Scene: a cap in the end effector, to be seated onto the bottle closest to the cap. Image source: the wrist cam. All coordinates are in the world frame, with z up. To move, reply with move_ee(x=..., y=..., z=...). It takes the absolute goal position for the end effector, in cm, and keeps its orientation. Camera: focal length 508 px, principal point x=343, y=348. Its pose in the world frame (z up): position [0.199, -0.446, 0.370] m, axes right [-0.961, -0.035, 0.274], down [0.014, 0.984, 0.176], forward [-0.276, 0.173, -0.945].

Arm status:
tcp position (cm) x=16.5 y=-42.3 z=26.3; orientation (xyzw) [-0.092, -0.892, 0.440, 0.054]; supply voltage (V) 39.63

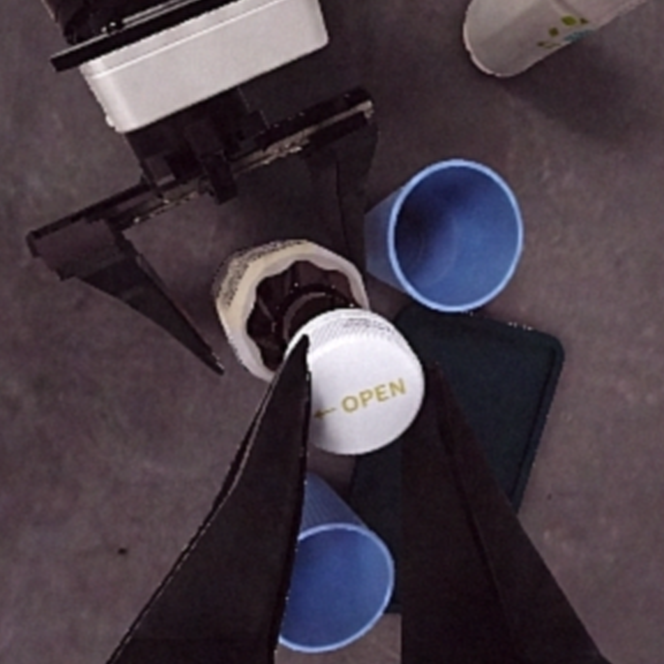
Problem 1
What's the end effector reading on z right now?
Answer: 26.3
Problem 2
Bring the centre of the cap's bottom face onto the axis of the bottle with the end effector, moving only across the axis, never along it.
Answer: move_ee(x=15.8, y=-42.4, z=26.3)
